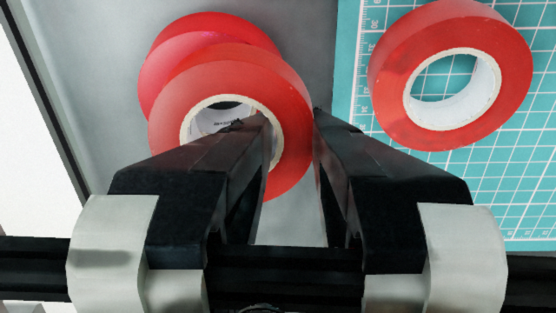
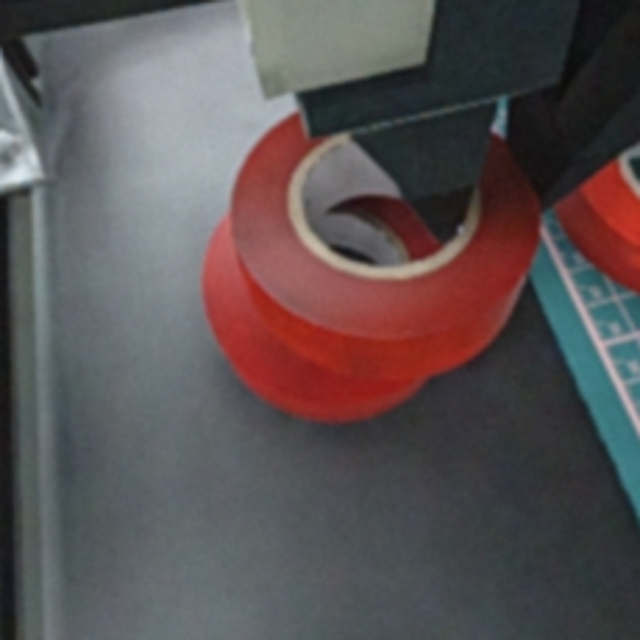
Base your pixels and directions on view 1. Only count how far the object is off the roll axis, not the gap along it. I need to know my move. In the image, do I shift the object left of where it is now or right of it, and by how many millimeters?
Left of it, 10.3 mm
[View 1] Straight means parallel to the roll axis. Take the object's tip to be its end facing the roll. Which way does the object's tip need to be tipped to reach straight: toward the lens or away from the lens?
Toward the lens, by 8°.
